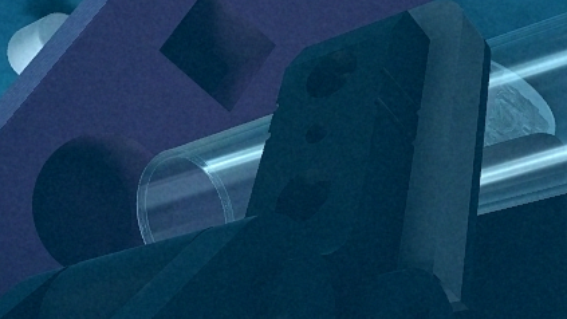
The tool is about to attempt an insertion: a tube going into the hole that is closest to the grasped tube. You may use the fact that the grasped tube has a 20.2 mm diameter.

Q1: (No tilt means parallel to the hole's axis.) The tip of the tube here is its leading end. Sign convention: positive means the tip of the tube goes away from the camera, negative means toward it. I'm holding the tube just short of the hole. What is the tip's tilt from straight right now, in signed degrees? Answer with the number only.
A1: -24

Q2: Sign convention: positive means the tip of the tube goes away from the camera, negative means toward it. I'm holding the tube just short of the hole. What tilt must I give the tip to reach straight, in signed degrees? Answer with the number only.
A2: 24

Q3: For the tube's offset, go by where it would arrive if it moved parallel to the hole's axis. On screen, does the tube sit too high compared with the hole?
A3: No

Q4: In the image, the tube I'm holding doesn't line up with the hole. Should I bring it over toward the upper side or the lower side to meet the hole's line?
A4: upper

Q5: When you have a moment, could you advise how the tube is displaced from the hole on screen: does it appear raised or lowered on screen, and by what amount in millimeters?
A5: Lowered, 5 mm
